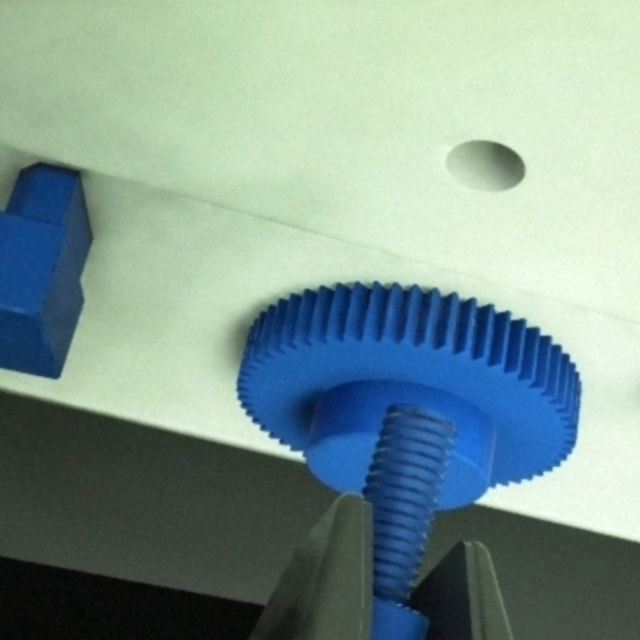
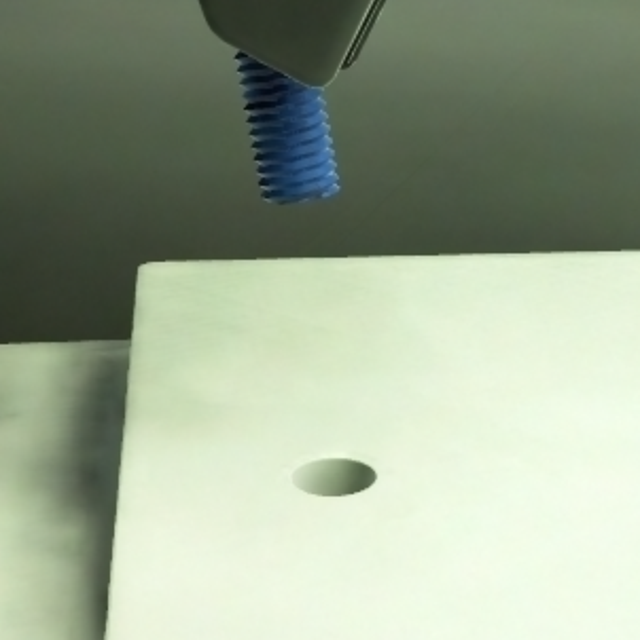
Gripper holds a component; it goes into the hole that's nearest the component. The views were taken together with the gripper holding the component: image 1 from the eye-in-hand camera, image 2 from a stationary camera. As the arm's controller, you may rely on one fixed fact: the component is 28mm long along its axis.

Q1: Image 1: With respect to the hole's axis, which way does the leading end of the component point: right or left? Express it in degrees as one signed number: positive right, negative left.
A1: 7

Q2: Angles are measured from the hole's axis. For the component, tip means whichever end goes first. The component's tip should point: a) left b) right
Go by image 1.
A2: a

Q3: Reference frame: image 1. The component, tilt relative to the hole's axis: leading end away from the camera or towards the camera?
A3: Towards

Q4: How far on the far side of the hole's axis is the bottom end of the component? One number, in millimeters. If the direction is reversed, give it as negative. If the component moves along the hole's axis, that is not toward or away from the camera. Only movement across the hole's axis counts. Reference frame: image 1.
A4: 2.8

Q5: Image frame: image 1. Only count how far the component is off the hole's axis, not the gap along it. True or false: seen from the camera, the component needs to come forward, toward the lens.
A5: True
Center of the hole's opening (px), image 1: (485, 168)
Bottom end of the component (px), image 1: (423, 418)
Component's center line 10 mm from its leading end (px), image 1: (397, 508)
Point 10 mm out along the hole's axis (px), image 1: (474, 240)
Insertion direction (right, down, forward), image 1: [0.14, -0.90, 0.40]
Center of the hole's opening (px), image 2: (333, 475)
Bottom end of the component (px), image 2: (301, 194)
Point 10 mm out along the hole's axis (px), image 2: (333, 391)
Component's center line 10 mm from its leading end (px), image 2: (283, 97)
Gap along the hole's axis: 31.2 mm
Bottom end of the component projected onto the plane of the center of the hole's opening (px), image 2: (302, 470)
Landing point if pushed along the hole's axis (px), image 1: (461, 179)
